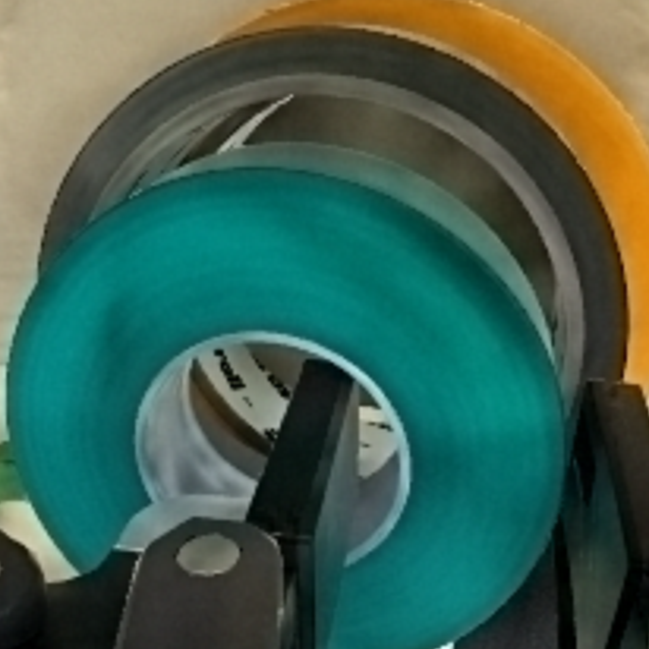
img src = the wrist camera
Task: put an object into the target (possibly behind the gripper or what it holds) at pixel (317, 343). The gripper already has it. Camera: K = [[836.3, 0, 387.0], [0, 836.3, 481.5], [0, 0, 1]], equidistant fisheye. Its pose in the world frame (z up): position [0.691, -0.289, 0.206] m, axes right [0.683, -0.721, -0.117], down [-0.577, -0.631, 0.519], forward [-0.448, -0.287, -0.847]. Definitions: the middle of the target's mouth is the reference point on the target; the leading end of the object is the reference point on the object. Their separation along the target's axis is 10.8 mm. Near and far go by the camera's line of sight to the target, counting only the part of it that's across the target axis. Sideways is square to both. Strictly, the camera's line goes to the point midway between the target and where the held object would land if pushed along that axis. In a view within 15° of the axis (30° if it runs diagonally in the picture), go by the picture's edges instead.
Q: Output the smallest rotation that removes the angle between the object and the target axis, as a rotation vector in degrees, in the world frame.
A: [-1, -1, 0]

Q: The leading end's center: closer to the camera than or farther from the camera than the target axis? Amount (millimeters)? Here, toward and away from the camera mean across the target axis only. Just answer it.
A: 4 mm farther

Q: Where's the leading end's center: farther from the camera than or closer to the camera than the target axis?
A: farther

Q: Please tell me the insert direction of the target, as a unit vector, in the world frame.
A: [0.00, 0.00, -1.00]

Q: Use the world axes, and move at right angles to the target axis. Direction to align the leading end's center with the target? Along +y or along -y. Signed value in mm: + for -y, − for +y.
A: -2

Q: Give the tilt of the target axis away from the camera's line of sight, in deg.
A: 24.7

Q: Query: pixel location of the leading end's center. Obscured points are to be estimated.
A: (298, 395)

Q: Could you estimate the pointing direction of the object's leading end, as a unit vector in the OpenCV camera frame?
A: [0.09, -0.52, 0.85]

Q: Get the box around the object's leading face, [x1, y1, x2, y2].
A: [65, 141, 554, 593]

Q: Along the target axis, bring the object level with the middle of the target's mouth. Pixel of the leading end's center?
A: (312, 365)

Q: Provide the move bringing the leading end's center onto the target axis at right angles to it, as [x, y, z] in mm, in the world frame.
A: [3.3, 1.9, 0.0]
